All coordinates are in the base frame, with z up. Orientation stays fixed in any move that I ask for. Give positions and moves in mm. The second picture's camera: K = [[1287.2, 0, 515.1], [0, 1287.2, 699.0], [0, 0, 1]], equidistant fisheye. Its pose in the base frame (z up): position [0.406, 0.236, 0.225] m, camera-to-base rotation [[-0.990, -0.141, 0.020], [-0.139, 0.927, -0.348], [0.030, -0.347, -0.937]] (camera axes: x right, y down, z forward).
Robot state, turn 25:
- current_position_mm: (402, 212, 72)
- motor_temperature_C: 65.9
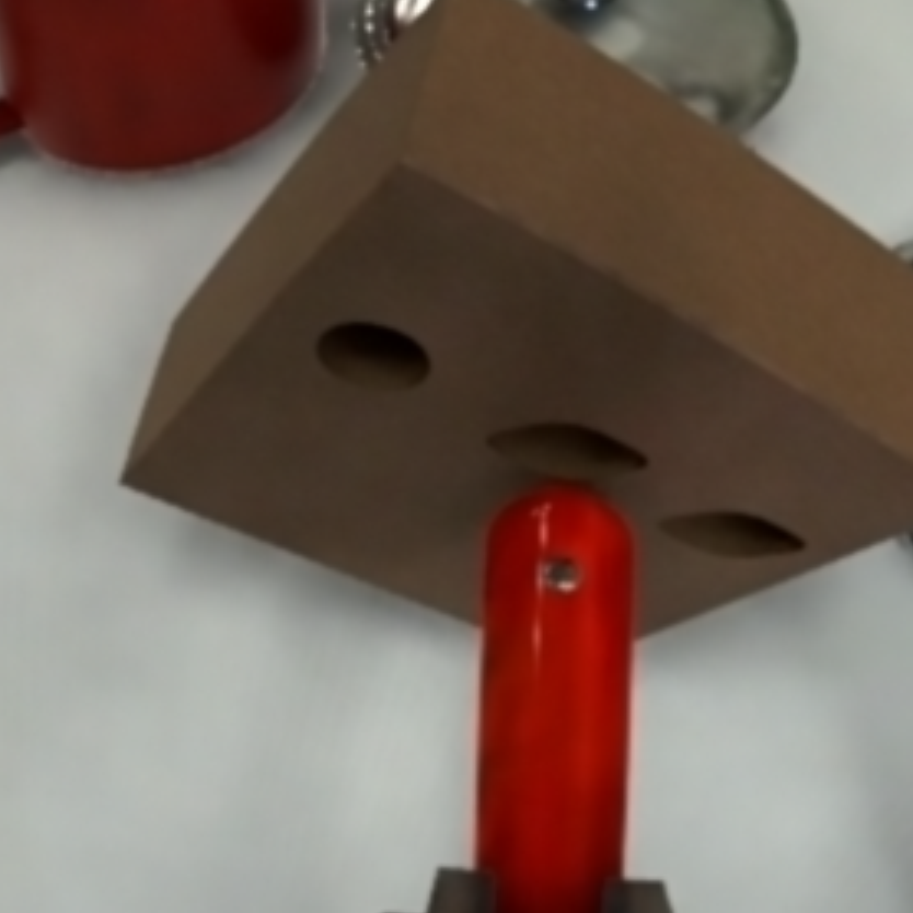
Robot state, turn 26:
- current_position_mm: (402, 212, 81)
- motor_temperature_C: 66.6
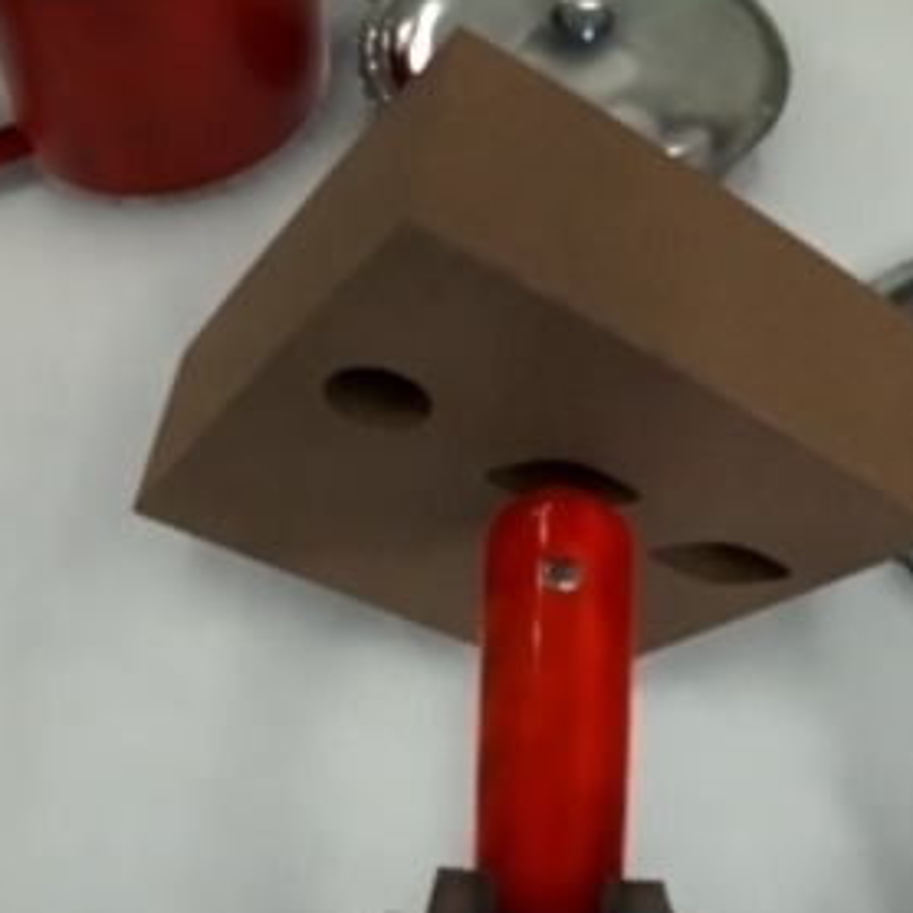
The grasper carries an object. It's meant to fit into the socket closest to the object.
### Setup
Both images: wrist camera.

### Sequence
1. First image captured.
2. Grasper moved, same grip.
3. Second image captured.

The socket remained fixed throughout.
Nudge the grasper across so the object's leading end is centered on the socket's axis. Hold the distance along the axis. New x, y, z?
(402, 212, 81)
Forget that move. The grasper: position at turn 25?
(402, 212, 72)
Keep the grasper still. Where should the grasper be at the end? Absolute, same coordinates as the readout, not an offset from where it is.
(402, 212, 81)
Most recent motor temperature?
66.6 C
